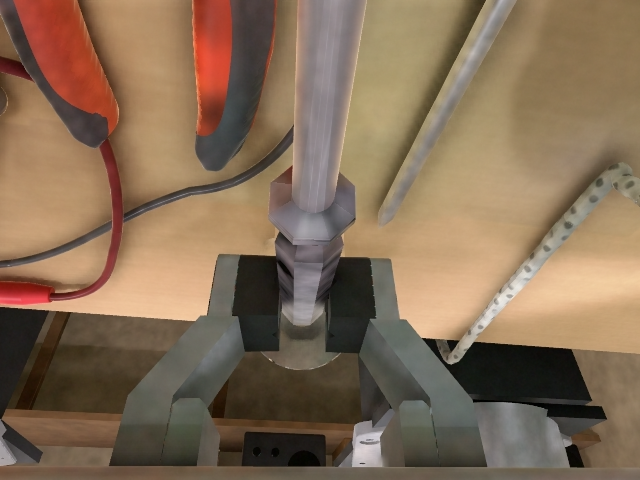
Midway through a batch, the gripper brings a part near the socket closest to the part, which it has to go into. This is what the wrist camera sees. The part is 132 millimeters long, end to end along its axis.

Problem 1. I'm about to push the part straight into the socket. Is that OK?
Not yet. Tilt the part's rear end 6.5 degrees toward the bottom of the picture, pivoting on its leading end. Then push it straight in.

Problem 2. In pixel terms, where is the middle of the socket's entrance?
(302, 312)

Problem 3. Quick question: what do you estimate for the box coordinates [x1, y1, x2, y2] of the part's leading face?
[285, 293, 318, 327]

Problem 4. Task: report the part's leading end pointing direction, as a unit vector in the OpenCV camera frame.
[-0.06, 0.36, 0.93]

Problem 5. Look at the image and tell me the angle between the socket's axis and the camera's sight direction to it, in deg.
5.2 degrees

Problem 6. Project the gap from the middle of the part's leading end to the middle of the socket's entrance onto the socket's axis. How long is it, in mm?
Hard to tell when looking along the axis: about 0 to 8 mm. A side view would settle it.

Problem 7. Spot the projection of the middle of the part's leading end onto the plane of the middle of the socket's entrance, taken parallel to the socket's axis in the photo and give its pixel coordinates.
(301, 311)
